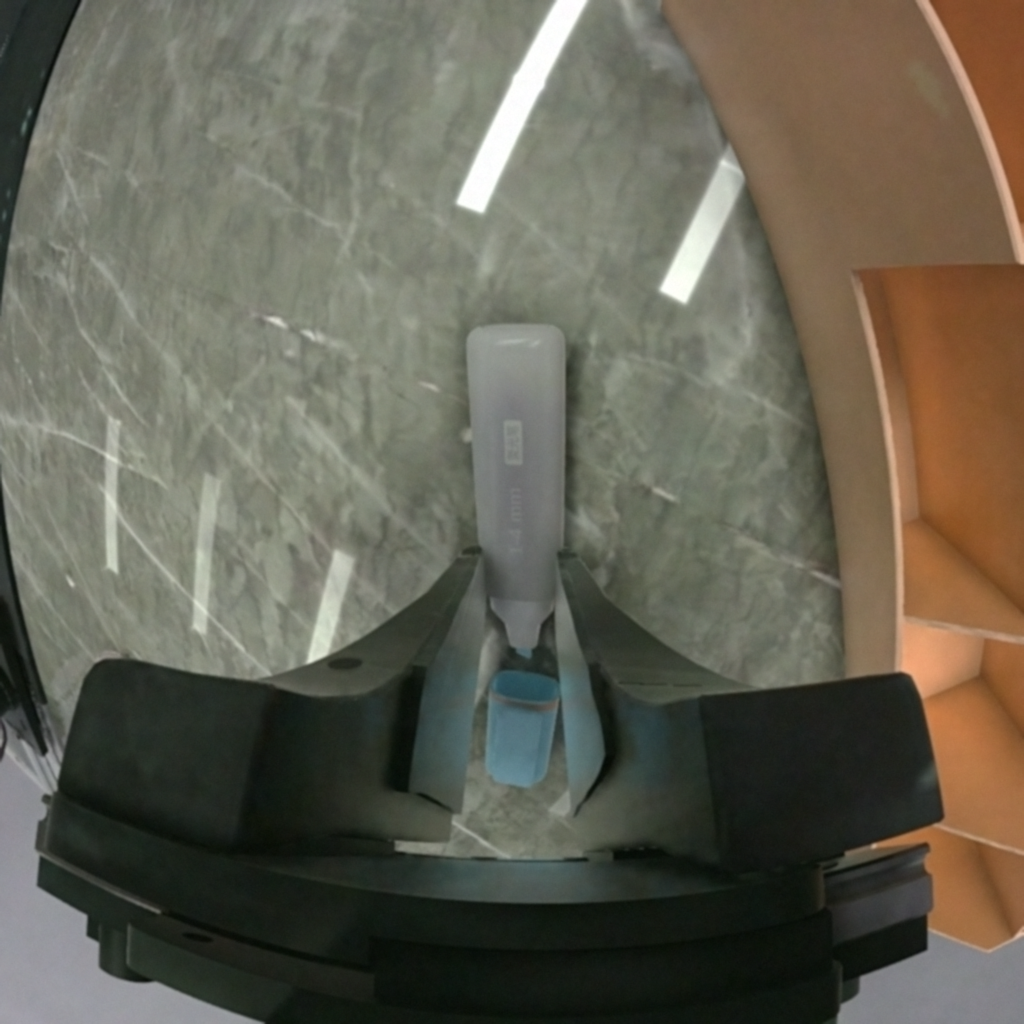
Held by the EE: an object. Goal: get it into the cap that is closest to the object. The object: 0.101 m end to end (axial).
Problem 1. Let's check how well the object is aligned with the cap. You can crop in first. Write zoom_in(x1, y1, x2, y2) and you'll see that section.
zoom_in(430, 540, 610, 720)
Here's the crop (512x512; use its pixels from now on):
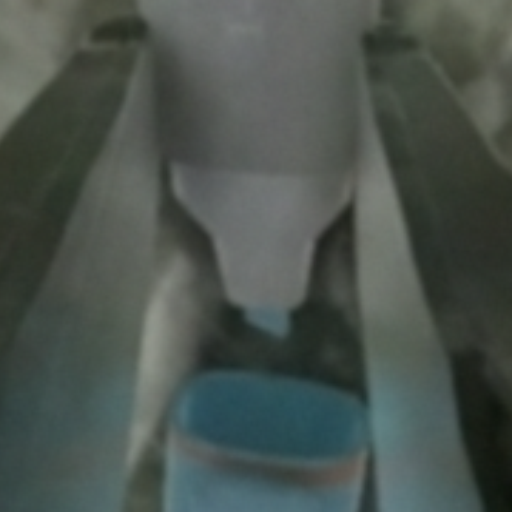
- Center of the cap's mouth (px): (271, 417)
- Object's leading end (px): (274, 330)
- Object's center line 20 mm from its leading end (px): (272, 192)
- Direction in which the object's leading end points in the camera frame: [0.03, 0.89, 0.46]
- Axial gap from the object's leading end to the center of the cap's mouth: 11.2 mm
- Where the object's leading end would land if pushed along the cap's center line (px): (267, 404)
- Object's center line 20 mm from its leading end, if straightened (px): (289, 184)
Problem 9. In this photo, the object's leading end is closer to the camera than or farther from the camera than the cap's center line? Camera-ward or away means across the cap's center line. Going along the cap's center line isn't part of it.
Farther
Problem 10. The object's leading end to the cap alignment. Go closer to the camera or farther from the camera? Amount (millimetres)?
2.3 mm closer
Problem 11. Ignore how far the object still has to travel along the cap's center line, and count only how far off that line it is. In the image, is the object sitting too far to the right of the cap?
No
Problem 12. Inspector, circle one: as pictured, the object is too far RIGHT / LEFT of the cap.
Left
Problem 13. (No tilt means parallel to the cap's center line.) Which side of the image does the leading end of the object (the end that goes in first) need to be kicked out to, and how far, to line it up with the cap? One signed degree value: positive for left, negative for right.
5°
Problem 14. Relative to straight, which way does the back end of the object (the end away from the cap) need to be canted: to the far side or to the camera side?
Far side
